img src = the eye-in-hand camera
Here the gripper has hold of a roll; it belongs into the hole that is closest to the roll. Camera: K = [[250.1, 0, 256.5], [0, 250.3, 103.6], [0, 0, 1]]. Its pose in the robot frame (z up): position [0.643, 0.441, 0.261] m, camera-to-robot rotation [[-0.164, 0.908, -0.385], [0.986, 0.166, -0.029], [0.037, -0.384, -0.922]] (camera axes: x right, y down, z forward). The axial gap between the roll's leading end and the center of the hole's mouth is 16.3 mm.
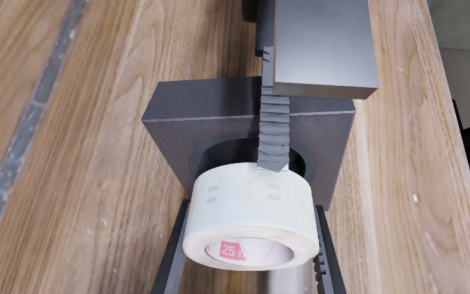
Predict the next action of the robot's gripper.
Move the roll 0.7 mm to the left and 3.2 mm further from the camera. Then push it straight in.
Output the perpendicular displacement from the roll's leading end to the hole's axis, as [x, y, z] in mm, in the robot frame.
[1.3, -0.5, -2.9]
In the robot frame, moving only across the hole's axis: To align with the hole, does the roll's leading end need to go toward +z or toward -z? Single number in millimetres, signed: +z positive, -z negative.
-2.9
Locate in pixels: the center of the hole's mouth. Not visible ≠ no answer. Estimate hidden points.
(251, 171)
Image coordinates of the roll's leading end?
(251, 194)
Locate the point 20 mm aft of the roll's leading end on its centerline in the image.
(249, 231)
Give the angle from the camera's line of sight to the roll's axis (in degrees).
64
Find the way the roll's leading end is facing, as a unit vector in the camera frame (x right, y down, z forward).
[0.02, -0.70, 0.71]
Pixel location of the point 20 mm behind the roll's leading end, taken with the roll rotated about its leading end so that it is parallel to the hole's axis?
(249, 231)
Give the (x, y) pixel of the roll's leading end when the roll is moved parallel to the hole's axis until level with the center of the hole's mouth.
(252, 168)
